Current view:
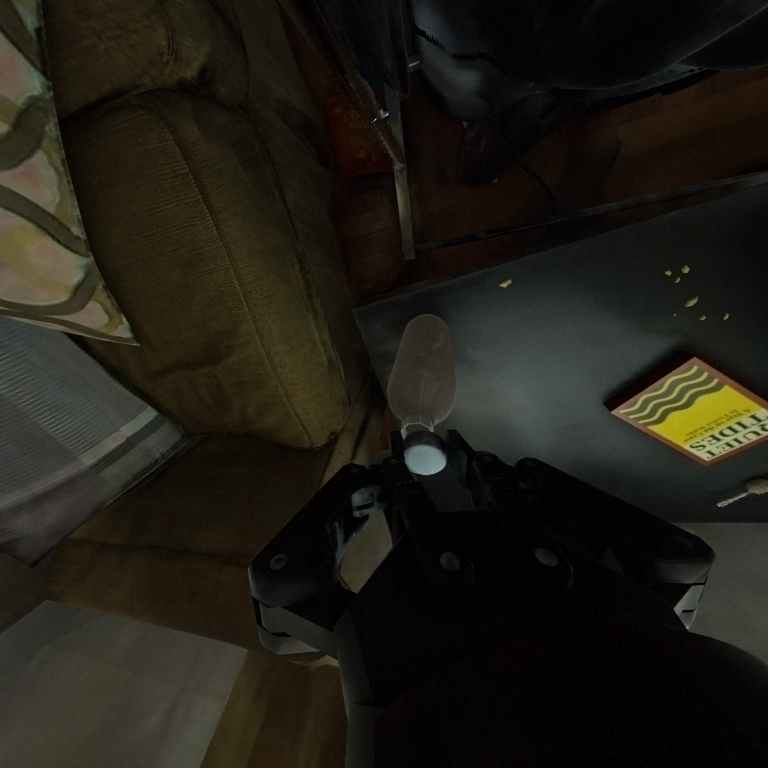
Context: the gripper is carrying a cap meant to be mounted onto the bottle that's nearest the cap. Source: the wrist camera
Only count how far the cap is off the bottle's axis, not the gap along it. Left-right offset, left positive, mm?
-5 mm
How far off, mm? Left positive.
-5 mm
